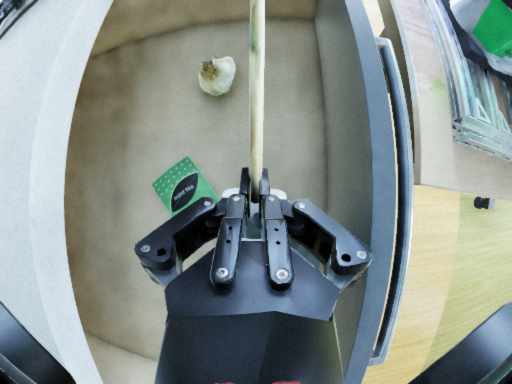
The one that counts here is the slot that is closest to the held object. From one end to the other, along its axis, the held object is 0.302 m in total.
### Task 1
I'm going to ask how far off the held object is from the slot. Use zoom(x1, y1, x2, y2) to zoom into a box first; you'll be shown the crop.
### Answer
zoom(160, 60, 350, 250)
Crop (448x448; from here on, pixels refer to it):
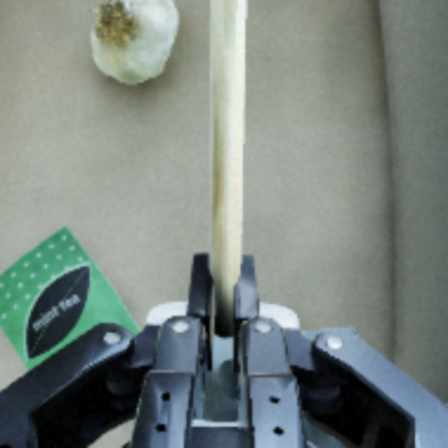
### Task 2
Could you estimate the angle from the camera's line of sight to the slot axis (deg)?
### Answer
56°
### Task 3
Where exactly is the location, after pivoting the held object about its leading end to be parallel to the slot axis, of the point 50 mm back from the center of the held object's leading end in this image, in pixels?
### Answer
x=215, y=183
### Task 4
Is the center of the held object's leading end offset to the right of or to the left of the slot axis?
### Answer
left
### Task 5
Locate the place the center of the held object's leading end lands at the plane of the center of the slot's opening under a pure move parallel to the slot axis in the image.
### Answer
x=227, y=378
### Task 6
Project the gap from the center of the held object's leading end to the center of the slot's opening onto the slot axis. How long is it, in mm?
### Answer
20 mm
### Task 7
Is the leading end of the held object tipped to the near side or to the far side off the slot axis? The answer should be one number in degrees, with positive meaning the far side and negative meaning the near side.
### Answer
-8
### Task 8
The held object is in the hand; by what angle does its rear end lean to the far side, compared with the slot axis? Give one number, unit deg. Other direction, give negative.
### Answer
8
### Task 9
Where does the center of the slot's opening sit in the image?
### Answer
x=234, y=378
